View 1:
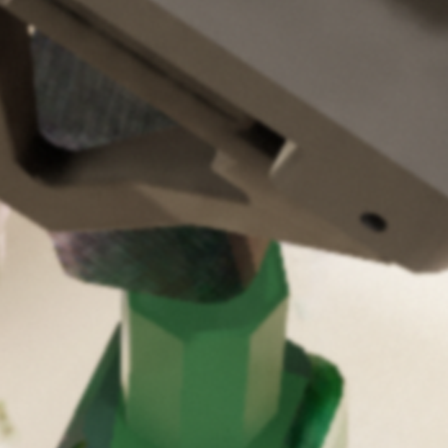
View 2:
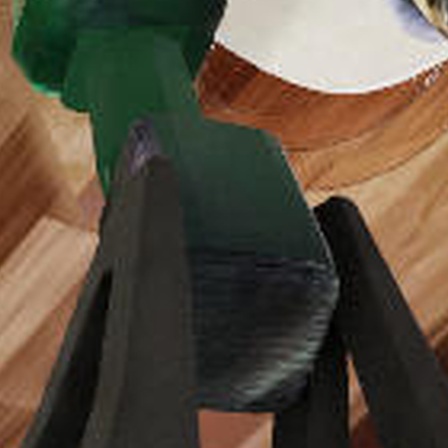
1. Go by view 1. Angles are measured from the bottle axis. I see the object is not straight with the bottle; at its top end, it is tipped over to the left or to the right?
It is tipped to the left.
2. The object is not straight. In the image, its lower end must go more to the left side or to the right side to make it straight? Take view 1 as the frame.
left
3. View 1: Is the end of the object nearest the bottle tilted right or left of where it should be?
right
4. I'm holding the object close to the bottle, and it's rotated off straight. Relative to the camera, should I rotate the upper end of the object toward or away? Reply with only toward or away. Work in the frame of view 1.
away
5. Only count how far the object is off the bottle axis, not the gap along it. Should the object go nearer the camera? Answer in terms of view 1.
Yes
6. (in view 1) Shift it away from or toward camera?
Toward
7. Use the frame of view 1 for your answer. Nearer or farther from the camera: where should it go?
nearer
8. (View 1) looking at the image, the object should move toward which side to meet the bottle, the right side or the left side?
the right side
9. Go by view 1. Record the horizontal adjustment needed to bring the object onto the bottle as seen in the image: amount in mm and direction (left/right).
4 mm right
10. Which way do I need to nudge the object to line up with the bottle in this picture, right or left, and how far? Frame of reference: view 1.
Right, 4 mm
